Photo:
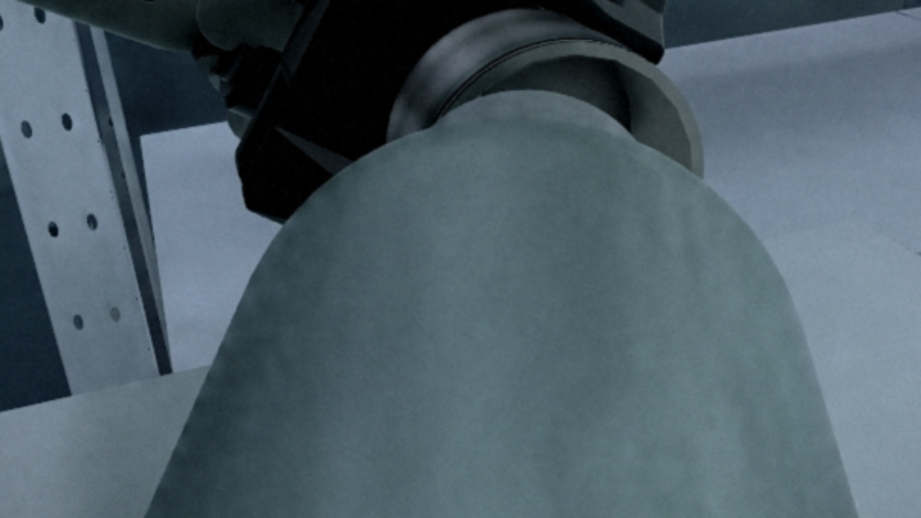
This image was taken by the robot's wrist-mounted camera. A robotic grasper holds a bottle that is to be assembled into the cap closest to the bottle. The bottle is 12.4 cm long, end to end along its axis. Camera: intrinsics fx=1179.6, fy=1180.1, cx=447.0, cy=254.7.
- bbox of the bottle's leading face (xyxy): [398, 90, 659, 320]
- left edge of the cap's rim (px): (428, 202)
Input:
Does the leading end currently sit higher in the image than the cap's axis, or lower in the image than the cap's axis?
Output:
higher
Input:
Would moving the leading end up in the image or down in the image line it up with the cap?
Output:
down
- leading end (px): (527, 211)
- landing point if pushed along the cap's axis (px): (509, 190)
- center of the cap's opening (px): (564, 190)
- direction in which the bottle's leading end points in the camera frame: [0.09, -0.51, 0.85]
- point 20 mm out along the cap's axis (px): (605, 234)
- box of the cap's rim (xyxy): [429, 54, 692, 314]
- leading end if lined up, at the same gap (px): (583, 211)
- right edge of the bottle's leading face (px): (658, 221)
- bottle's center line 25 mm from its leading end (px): (521, 296)
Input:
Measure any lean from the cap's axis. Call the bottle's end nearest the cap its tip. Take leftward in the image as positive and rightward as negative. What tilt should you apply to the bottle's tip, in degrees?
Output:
19°
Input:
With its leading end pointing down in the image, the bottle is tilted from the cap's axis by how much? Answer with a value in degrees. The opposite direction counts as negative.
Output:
-7
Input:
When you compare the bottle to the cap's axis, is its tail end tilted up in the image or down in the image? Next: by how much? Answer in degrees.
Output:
down, 7 degrees
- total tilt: 20 degrees
